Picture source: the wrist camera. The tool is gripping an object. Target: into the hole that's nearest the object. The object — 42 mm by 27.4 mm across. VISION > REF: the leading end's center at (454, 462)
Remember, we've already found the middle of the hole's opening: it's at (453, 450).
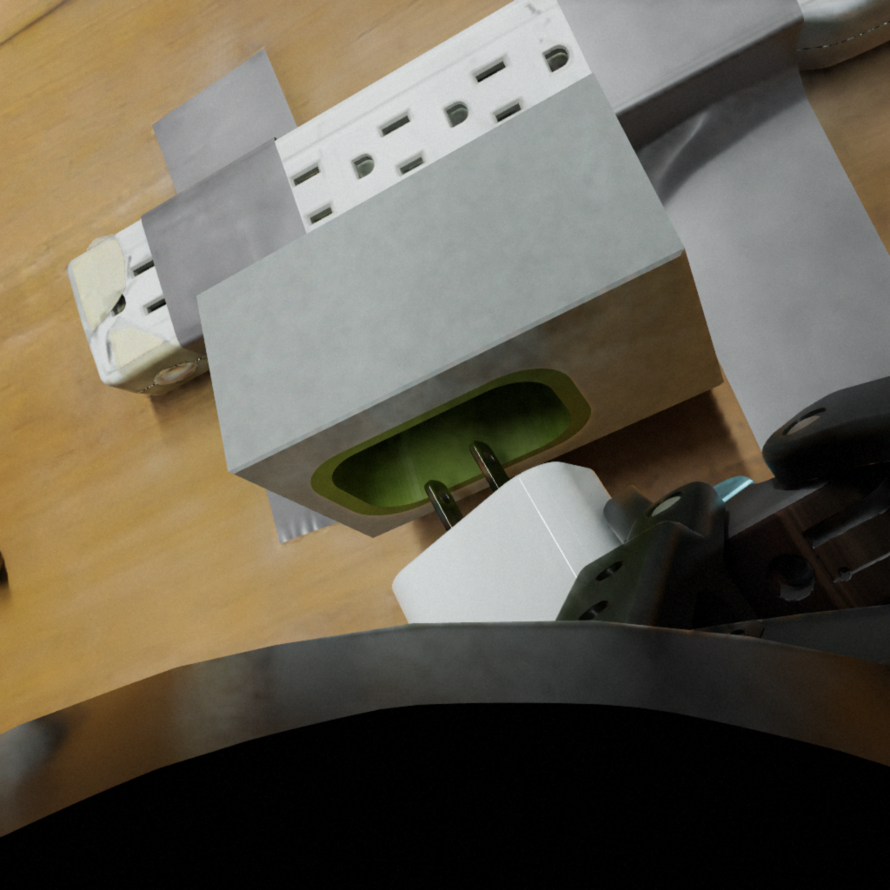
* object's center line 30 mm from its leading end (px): (528, 594)
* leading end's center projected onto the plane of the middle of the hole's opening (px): (450, 450)
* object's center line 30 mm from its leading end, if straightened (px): (499, 606)
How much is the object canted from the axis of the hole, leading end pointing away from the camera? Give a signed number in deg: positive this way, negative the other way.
1
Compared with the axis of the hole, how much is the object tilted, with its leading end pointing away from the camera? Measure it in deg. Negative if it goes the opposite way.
1
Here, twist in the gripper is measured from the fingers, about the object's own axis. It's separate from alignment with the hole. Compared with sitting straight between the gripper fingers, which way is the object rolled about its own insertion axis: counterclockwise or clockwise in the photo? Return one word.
counterclockwise
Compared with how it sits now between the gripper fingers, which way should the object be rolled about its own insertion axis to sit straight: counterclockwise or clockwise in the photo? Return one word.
clockwise
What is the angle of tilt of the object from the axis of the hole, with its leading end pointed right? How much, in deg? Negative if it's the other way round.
-11
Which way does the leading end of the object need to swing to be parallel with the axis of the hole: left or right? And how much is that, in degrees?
right, 11 deg
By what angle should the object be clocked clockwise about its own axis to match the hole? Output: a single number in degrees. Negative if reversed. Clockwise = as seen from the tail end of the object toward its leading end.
15
